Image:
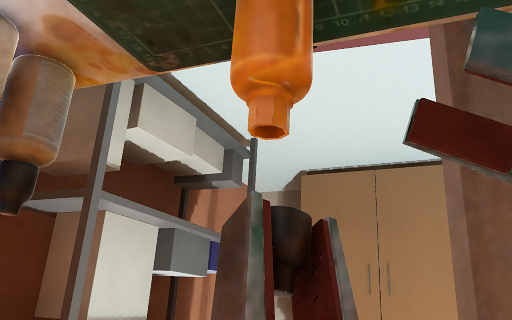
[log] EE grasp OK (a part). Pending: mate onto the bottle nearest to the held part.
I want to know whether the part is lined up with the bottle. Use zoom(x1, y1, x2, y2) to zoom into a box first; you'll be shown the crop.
zoom(110, 10, 420, 320)
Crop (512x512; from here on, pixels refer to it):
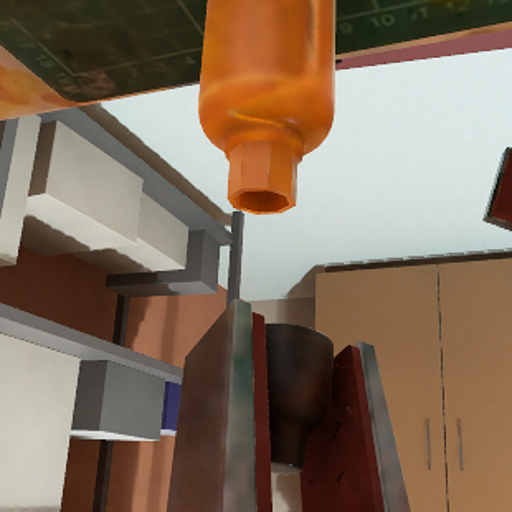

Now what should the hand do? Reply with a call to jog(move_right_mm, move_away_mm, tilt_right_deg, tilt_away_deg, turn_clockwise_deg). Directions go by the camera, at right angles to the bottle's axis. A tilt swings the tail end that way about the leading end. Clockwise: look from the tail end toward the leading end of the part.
jog(-6.2, -0.2, 3, 10, 0)
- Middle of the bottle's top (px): (261, 201)
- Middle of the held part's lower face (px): (285, 341)
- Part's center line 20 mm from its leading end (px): (276, 441)
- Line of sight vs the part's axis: 68°
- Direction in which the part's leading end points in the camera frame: [0.12, -0.86, 0.49]
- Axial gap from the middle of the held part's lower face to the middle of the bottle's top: 30.2 mm
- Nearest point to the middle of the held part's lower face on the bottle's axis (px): (254, 340)
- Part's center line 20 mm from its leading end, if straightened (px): (282, 445)
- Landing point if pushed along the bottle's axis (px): (290, 203)
